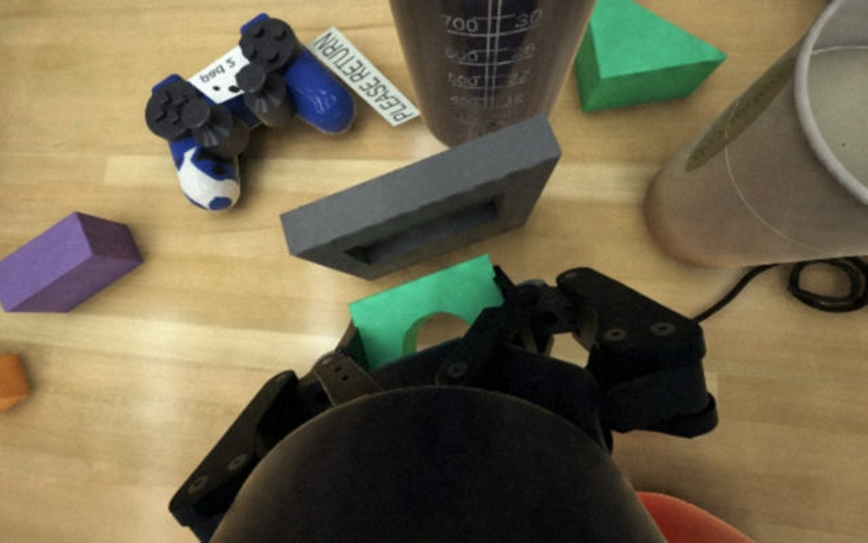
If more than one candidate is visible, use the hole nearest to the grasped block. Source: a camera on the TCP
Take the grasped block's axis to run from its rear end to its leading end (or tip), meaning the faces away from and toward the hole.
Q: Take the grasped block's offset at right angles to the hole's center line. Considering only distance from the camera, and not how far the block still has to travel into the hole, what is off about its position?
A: It is too far from the camera
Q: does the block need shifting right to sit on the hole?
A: yes
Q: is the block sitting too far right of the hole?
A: no
